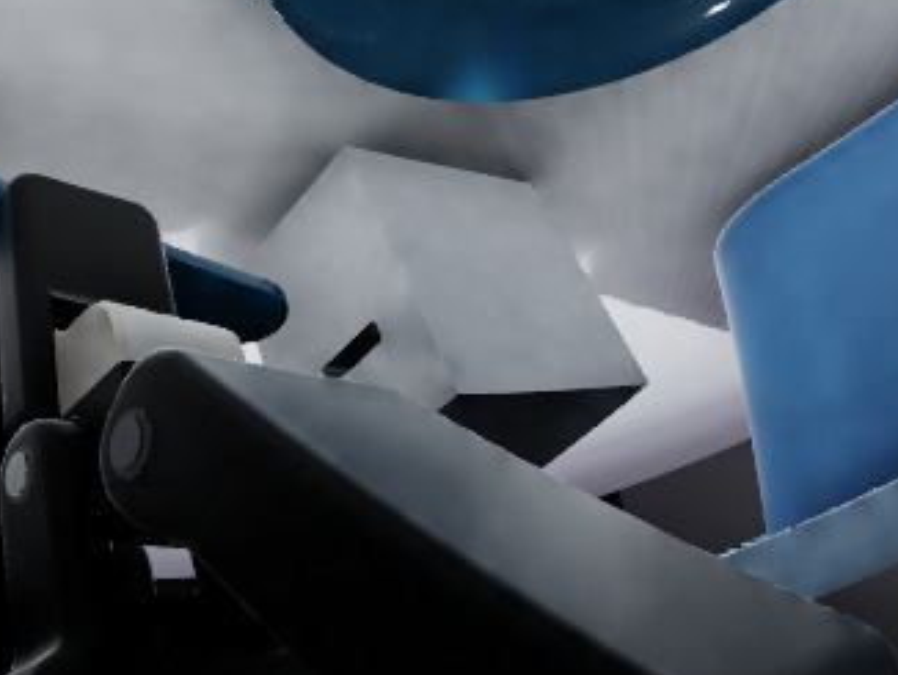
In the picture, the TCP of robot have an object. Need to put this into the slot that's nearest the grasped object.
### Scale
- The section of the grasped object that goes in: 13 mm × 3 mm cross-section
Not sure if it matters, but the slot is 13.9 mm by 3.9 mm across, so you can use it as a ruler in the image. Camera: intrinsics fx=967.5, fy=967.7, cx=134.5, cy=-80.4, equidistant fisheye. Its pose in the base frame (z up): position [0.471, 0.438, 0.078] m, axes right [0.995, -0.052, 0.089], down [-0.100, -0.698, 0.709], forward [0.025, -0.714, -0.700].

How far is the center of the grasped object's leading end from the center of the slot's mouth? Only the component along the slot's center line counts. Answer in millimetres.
9.8 mm

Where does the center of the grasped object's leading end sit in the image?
(278, 323)

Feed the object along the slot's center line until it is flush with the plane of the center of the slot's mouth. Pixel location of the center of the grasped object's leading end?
(328, 327)

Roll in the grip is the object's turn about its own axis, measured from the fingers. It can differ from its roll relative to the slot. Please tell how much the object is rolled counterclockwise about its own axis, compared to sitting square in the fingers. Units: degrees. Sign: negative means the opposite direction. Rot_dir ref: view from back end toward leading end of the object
+1

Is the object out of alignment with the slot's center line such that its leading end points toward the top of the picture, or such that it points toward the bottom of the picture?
Down

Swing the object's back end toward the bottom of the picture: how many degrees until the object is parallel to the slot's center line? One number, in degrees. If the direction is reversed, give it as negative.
+11

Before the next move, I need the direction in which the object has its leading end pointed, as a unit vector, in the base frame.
[0.81, -0.56, 0.19]

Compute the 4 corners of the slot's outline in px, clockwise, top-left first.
(321, 368), (374, 318), (383, 339), (329, 389)

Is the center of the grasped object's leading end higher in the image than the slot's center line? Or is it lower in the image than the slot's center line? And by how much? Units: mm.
4.2 mm higher

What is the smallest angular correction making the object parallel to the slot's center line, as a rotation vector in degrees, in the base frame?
[6, 9, 2]

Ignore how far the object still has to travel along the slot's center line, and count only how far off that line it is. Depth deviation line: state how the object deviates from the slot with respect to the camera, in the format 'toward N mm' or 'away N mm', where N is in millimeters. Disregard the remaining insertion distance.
away 6.1 mm

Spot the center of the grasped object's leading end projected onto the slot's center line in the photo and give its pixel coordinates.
(301, 352)

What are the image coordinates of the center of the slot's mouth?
(351, 354)

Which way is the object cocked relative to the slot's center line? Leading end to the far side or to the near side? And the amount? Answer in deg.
3 degrees to the near side

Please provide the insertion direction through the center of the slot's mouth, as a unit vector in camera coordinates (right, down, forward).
[0.87, 0.29, 0.41]

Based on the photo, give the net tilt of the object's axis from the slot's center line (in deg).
11
